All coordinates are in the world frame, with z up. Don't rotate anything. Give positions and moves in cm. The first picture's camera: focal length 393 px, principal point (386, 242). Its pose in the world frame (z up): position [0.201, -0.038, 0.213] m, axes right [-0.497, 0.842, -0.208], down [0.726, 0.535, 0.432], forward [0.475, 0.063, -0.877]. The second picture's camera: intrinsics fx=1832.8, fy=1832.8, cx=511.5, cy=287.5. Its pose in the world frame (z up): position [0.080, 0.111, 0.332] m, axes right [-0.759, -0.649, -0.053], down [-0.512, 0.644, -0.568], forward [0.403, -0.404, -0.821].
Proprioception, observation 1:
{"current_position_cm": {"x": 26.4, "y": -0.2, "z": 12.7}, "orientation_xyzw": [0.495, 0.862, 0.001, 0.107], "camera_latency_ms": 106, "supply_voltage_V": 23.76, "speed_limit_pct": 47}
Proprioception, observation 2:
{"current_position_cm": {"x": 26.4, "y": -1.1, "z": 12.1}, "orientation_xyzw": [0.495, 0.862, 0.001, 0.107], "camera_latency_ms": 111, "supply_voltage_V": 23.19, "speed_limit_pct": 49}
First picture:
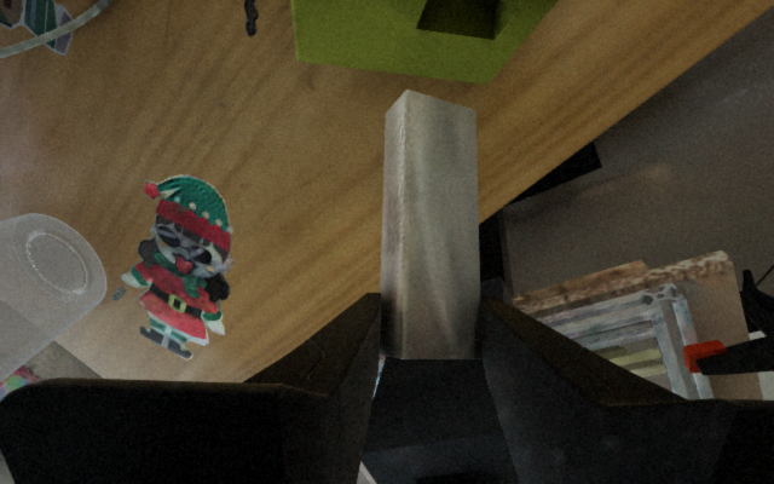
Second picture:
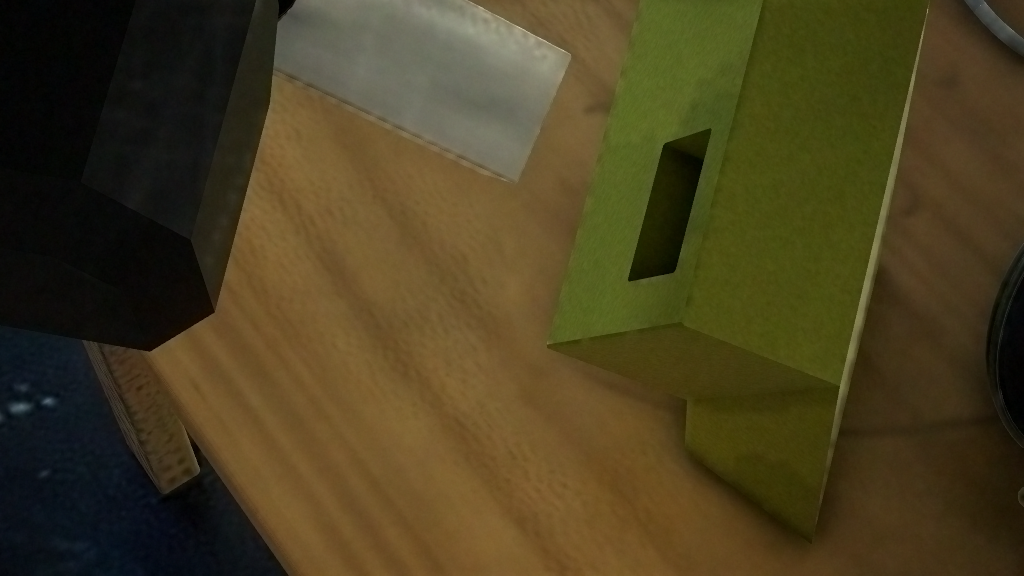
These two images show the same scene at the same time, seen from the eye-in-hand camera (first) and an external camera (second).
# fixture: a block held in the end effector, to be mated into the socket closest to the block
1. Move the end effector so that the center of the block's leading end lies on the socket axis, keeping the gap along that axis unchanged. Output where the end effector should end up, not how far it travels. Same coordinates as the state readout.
{"x": 25.5, "y": -0.4, "z": 12.5}
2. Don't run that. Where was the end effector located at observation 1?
{"x": 26.4, "y": -0.2, "z": 12.7}
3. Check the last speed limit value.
49%
